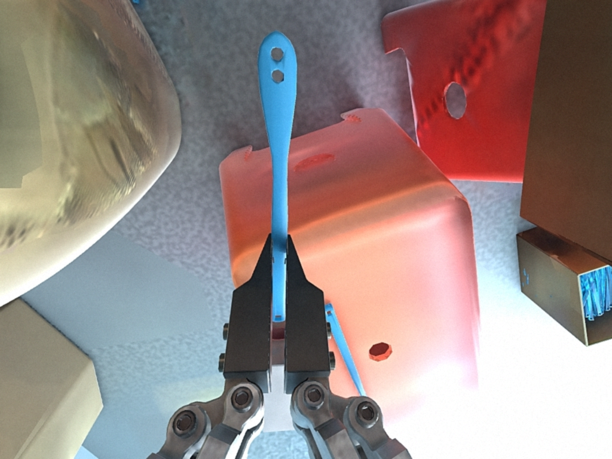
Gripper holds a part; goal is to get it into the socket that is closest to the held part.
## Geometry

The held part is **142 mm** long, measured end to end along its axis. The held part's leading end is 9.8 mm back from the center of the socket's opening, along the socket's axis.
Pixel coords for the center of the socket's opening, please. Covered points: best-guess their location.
(278,333)

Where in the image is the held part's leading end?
(278,318)

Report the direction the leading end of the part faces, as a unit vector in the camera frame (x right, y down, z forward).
[-0.07, 0.74, 0.67]

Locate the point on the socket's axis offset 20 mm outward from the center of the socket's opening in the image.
(278,305)

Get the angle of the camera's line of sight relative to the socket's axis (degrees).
48

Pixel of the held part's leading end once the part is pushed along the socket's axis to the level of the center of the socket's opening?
(278,331)

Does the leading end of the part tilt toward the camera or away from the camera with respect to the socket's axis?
Away

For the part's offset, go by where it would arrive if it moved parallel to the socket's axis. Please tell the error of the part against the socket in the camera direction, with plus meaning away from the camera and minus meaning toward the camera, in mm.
+1.9 mm

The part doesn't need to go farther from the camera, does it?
No, it doesn't.
